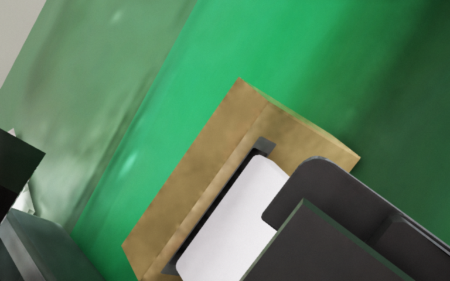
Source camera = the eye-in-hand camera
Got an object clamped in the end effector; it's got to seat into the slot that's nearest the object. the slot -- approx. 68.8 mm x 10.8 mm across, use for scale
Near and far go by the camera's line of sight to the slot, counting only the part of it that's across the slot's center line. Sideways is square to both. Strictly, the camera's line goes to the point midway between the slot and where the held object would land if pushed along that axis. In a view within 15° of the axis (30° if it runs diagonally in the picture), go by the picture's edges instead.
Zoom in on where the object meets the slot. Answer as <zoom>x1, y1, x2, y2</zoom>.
<zoom>100, 71, 310, 281</zoom>
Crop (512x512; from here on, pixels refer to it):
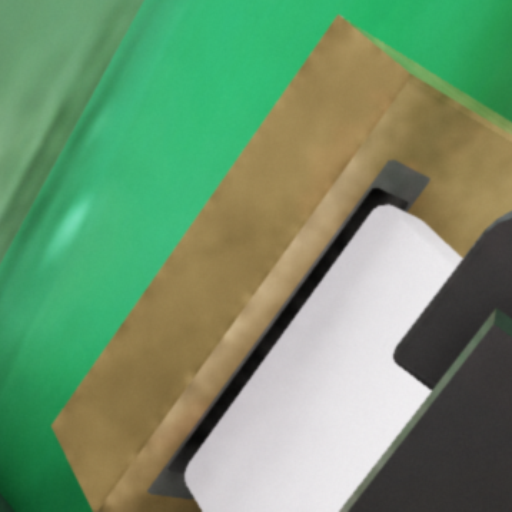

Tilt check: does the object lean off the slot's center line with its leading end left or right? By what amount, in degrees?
left, 1 degree

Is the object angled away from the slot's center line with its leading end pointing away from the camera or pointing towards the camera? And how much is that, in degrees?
0 degrees

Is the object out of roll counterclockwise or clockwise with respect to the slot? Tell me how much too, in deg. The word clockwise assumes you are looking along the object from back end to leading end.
0 degrees

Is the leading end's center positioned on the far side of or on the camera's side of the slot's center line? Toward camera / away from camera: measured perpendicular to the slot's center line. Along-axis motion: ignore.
far side

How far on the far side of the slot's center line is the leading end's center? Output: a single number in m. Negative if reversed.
+0.002

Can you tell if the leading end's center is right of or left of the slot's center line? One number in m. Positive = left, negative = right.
0.000

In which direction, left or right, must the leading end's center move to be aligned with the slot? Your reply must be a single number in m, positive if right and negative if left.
0.000
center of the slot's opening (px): (286, 338)
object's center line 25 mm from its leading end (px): (363, 432)
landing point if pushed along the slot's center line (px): (291, 342)
